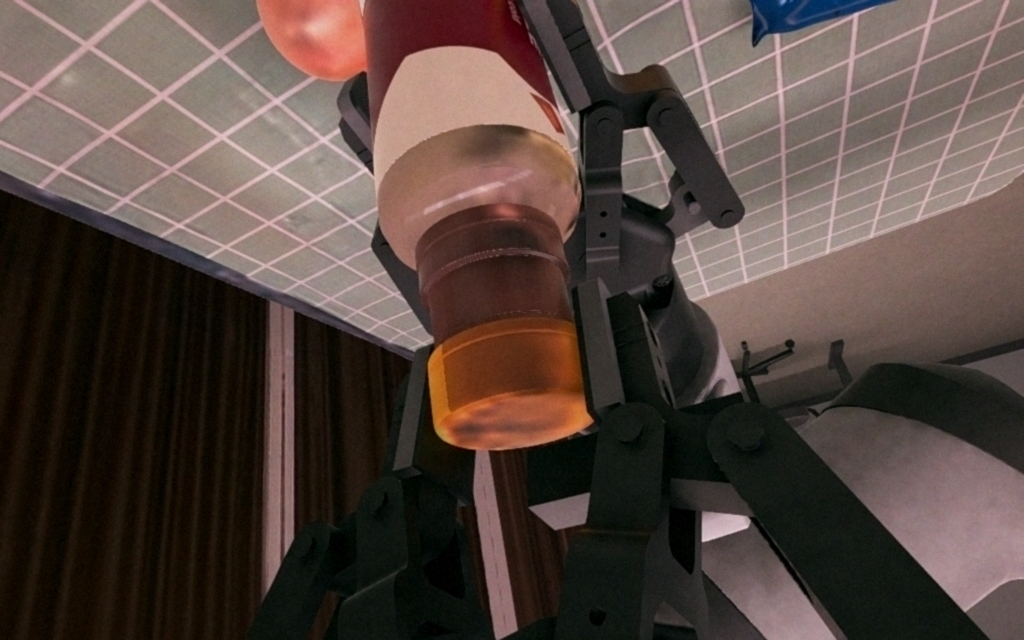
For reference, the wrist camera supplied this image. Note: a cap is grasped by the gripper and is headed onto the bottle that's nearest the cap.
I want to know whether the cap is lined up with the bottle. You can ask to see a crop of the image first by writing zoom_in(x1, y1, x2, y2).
zoom_in(380, 210, 670, 500)
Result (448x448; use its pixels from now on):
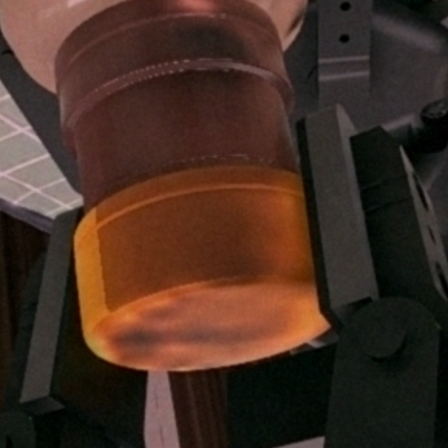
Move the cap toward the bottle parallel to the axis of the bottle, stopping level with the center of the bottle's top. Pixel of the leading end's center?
(198, 207)
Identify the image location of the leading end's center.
(202, 230)
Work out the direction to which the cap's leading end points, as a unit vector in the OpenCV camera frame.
[-0.14, -0.86, 0.49]
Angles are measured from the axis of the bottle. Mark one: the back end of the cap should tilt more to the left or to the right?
right
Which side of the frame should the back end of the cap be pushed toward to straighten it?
Right
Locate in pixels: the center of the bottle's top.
(195, 208)
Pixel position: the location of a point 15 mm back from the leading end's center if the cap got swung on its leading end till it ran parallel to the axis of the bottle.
(221, 323)
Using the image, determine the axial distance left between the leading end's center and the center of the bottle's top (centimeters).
0.38 cm
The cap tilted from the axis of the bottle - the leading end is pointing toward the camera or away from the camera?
Away
